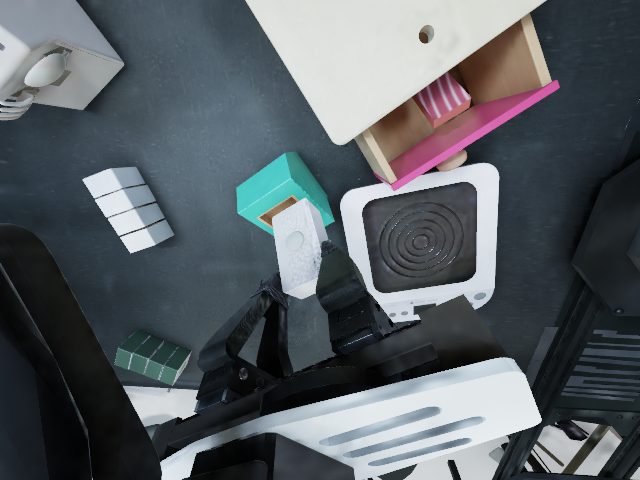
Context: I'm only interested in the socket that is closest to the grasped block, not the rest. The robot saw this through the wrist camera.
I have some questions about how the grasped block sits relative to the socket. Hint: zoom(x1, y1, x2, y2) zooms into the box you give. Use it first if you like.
zoom(200, 140, 380, 320)
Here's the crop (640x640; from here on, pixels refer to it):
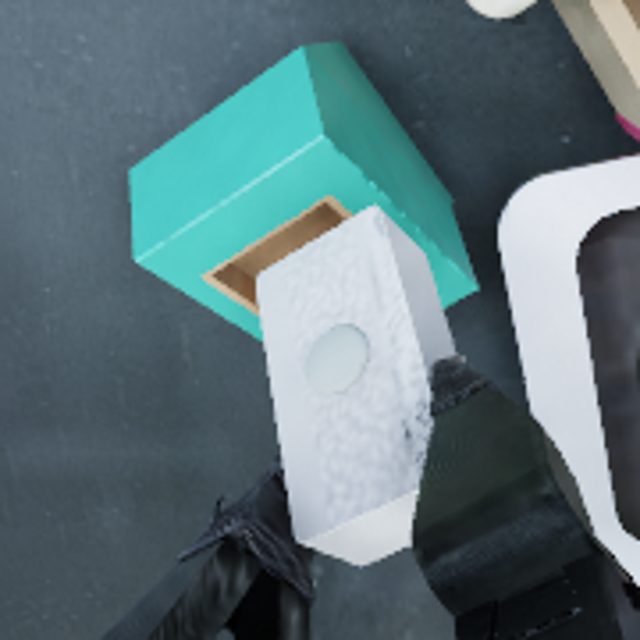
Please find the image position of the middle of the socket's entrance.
[294, 261]
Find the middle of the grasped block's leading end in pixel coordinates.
[340, 261]
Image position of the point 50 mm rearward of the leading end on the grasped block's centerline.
[380, 438]
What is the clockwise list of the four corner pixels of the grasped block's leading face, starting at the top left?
[255, 274], [377, 201], [423, 248], [308, 313]
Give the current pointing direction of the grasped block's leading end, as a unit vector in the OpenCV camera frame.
[-0.22, -0.81, 0.55]
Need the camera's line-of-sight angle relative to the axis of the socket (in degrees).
48°
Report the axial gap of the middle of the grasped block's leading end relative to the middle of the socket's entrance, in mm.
11 mm
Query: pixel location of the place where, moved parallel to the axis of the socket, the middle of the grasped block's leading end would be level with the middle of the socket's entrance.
[333, 229]
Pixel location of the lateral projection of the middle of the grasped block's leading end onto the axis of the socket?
[300, 292]
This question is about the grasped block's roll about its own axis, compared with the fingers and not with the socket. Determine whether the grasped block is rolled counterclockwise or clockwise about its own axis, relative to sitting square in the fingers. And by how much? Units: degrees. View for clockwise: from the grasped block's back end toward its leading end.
0°
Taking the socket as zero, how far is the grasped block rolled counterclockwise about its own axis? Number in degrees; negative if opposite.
-1
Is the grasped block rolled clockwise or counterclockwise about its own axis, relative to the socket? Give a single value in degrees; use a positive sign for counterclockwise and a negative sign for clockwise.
-1
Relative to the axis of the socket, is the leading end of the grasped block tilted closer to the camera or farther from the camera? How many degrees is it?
Closer, 1°
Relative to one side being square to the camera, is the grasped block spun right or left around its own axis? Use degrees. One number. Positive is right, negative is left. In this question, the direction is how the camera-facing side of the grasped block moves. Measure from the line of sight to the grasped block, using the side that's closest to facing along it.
-26
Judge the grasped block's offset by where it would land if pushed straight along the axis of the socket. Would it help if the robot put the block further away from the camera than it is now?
Yes
